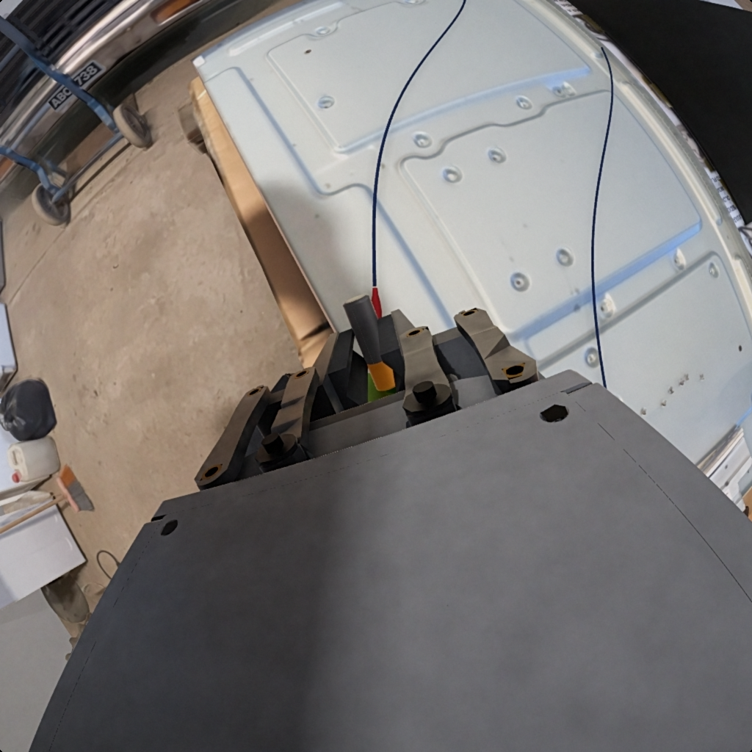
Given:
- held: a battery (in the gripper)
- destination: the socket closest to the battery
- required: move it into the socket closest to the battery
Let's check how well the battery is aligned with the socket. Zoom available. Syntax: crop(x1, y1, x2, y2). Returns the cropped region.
crop(350, 290, 480, 420)
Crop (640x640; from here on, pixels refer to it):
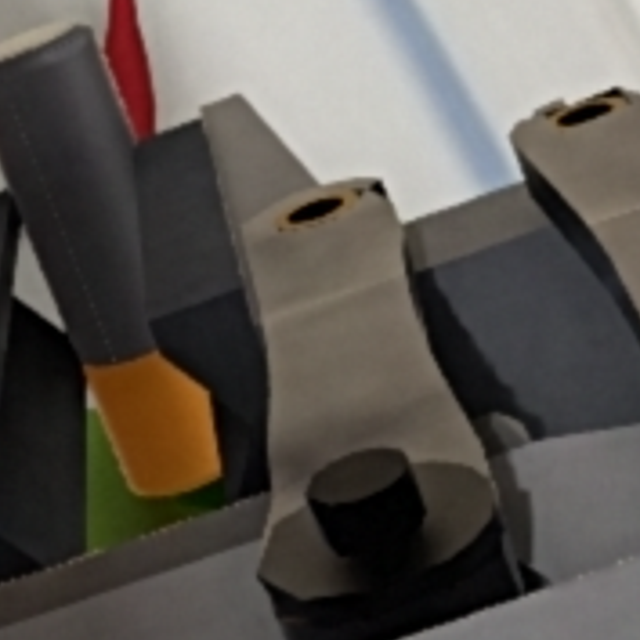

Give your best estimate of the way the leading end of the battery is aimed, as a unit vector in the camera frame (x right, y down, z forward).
[0.35, 0.87, 0.36]

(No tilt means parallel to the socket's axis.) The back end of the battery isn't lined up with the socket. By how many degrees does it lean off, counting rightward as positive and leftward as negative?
-3°

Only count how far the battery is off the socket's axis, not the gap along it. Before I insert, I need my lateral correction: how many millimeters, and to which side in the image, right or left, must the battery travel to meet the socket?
5 mm, right

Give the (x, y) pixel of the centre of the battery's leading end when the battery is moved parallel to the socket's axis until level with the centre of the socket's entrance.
(198, 484)

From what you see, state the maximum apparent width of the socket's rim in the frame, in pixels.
154

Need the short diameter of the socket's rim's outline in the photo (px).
83

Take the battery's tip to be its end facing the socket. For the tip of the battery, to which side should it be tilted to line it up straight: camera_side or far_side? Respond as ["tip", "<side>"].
["tip", "far_side"]

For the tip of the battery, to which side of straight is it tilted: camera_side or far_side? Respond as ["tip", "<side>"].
["tip", "camera_side"]

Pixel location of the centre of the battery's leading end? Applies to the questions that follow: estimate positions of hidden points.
(195, 476)

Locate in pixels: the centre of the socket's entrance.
(234, 460)

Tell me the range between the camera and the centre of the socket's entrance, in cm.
19.7 cm

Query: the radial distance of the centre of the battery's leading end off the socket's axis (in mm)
5
